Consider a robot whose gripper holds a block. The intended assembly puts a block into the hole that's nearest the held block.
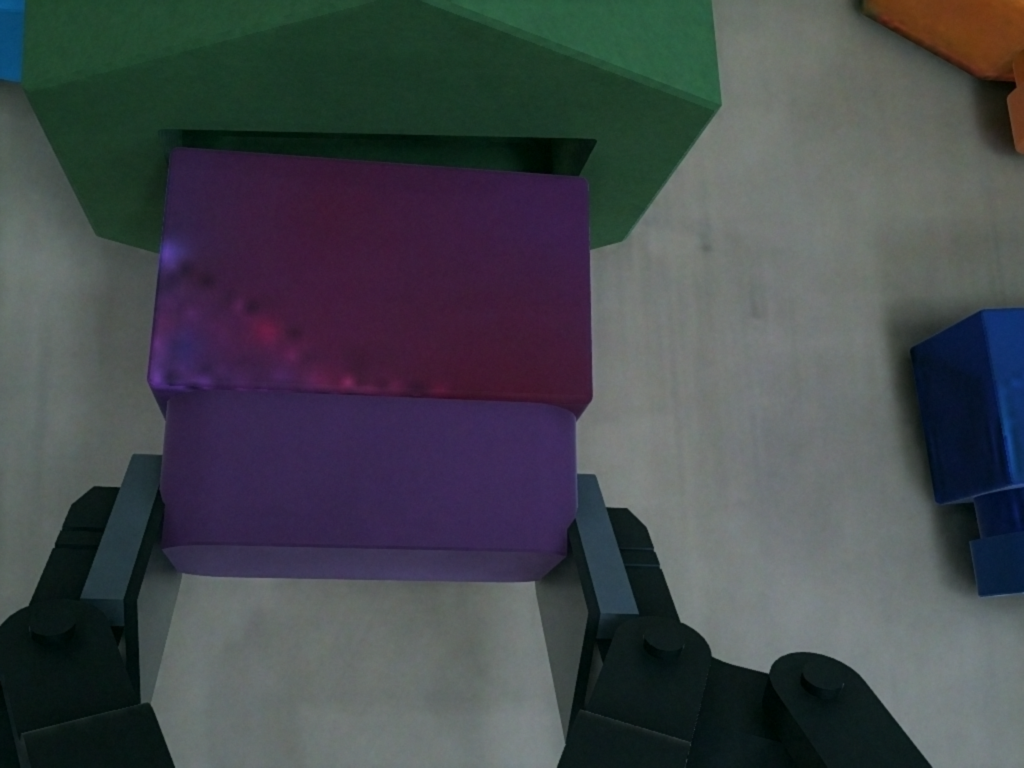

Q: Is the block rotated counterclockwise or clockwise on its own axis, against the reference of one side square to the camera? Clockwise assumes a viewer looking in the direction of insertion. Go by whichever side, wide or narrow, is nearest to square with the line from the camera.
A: Clockwise
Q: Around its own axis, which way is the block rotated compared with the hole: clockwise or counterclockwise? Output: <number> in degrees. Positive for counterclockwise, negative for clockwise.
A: 1
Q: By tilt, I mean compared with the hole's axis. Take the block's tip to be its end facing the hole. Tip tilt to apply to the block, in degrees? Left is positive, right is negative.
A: +3°
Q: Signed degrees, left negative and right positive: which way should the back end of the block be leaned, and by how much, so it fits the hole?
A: +3°
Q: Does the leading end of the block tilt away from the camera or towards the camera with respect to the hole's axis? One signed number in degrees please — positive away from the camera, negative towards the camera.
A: 5
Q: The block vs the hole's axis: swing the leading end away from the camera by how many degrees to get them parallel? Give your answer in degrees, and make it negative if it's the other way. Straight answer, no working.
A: -5
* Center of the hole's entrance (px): (378, 180)
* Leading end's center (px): (380, 205)
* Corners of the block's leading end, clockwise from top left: (169, 143), (589, 172), (552, 256), (192, 235)
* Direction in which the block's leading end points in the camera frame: [0.00, -0.95, 0.31]
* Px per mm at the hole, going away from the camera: 2.5
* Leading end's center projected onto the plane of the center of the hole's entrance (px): (379, 180)
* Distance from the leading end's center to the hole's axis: 0 mm
